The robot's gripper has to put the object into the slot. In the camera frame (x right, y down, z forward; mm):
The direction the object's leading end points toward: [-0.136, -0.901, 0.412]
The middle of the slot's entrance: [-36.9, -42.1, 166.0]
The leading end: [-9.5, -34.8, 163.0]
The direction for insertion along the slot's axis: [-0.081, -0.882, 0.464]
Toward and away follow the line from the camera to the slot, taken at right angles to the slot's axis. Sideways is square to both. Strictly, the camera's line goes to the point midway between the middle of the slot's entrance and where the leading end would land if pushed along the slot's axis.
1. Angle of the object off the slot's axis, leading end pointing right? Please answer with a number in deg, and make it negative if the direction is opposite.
-3.5
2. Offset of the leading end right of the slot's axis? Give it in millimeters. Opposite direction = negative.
27
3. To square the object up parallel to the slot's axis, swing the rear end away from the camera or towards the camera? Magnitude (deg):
2.8° towards
